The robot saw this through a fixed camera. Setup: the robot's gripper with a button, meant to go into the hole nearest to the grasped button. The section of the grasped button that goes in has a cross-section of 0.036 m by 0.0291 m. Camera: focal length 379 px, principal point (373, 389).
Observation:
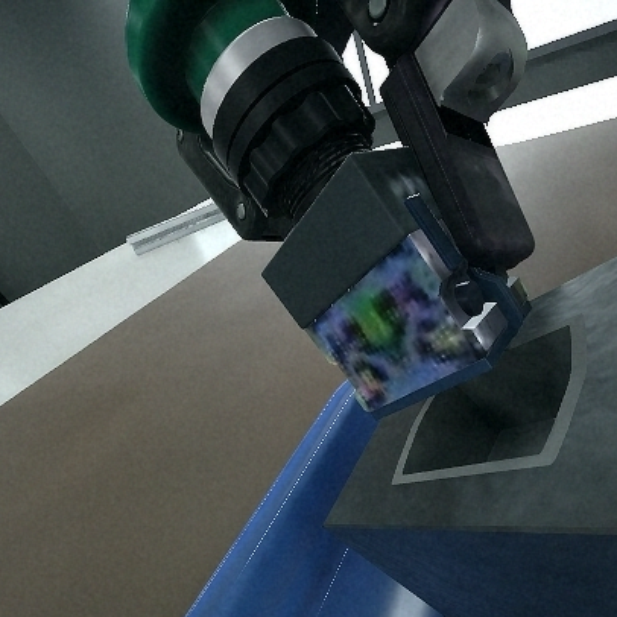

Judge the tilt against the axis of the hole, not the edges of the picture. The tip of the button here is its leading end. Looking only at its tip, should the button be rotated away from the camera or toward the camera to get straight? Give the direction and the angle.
Away from the camera, 11°
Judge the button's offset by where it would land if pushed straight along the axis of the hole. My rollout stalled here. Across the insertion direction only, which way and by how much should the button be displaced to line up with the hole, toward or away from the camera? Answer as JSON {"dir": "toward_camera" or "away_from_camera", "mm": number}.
{"dir": "toward_camera", "mm": 1.3}
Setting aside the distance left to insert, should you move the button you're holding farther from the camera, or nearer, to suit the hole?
Nearer
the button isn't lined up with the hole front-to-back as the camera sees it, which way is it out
back, away from the camera
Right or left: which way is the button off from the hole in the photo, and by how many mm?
Right, 1.5 mm
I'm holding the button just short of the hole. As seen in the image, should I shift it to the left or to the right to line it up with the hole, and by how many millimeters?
To the left, 1.5 mm
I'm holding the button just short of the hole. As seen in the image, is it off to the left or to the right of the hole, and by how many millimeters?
To the right, 1.5 mm
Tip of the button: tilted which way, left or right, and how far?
9° to the left
